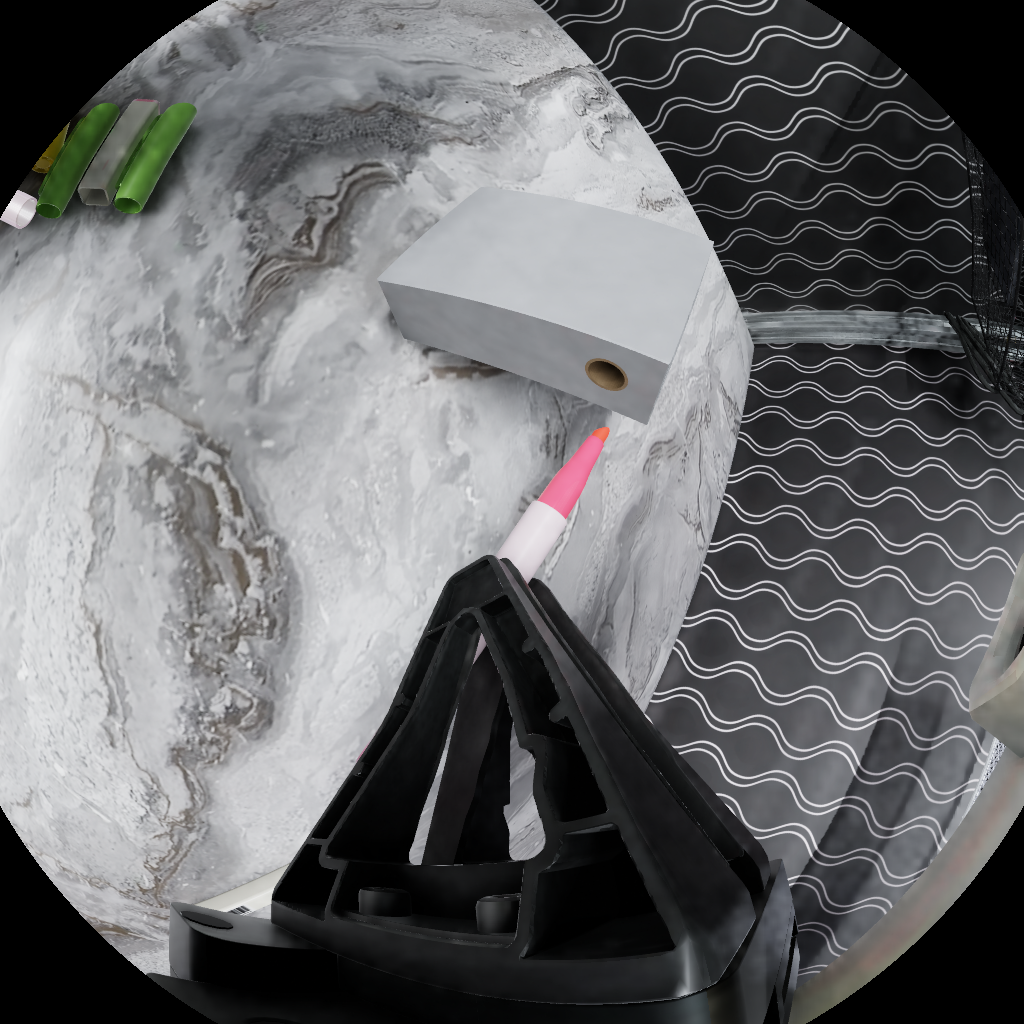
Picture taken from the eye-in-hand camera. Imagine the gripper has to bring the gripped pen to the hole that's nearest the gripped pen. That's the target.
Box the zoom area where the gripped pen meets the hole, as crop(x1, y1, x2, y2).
crop(500, 300, 710, 510)
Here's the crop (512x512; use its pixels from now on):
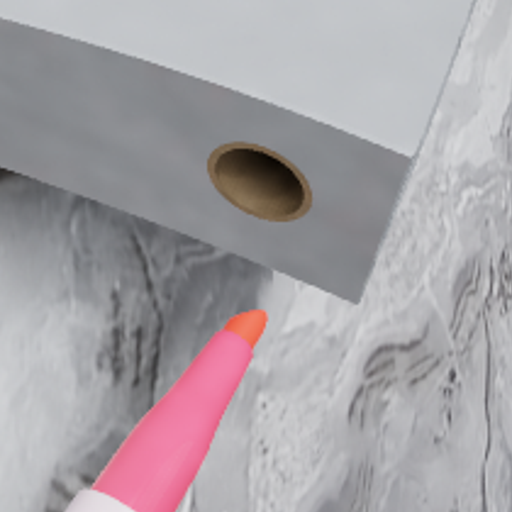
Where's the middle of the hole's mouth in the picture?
(259, 183)
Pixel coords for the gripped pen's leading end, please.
(254, 310)
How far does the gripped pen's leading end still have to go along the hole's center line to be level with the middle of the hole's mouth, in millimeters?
13.1 mm
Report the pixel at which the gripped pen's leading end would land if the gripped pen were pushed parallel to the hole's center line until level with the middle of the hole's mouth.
(297, 222)
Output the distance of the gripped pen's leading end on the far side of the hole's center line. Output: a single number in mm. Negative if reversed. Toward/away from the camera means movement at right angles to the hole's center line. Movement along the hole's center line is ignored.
3.2
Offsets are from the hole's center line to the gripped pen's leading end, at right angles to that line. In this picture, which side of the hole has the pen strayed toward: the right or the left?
It has strayed toward the right.
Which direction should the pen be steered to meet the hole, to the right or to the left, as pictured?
It should be steered to the left.
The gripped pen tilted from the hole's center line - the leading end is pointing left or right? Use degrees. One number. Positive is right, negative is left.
6
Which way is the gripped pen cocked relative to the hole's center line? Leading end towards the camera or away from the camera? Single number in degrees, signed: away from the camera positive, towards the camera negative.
-1
